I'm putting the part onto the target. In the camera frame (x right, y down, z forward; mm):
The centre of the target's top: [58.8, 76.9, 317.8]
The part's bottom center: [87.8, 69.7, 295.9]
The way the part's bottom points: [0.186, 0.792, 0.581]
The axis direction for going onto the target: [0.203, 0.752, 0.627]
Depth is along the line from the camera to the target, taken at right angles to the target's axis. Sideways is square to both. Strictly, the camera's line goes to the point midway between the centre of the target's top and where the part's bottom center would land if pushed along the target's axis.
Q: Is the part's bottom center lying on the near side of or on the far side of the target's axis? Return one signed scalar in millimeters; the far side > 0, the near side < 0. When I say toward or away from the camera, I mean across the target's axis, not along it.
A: -9
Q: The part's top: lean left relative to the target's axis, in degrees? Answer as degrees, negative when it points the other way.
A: -1
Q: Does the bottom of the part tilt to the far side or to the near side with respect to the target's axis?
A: near side
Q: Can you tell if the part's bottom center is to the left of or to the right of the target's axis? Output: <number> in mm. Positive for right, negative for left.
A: 33
